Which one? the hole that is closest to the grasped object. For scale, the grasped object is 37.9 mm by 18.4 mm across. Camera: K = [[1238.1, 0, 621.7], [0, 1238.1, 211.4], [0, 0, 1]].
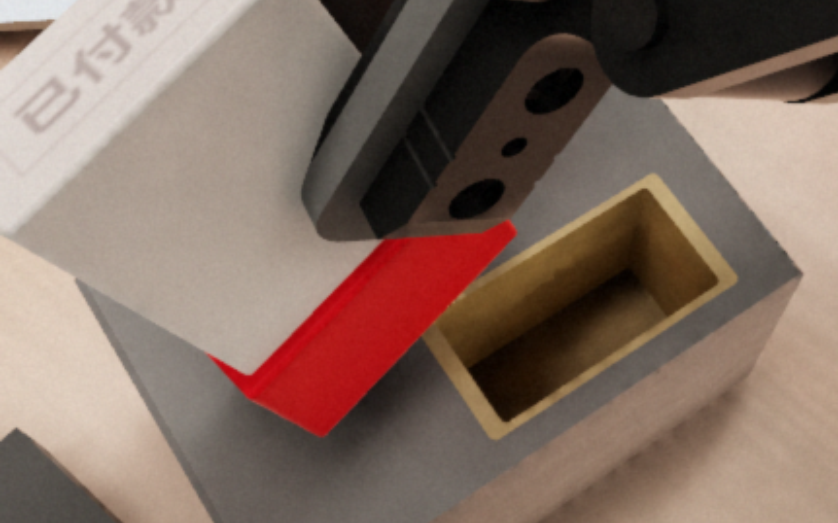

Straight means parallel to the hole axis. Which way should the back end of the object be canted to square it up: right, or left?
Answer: It should be canted right.
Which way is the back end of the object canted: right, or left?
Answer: It's canted left.
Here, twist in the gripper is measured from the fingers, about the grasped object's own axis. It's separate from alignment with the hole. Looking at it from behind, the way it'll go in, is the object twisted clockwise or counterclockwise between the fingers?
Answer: counterclockwise
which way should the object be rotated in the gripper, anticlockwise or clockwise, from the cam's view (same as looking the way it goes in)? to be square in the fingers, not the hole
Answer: clockwise
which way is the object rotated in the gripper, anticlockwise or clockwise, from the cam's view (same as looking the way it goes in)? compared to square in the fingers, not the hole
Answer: anticlockwise
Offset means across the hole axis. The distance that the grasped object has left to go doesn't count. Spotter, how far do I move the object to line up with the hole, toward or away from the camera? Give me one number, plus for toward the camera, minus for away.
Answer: -1.1 mm
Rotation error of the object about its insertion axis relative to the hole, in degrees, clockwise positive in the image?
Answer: -11
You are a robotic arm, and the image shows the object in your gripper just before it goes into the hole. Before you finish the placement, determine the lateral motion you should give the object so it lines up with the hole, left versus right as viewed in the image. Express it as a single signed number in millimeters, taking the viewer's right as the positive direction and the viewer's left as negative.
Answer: +27.9 mm
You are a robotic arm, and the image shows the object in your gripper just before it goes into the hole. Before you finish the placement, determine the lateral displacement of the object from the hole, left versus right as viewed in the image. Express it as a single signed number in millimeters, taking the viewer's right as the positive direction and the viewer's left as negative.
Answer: -27.9 mm
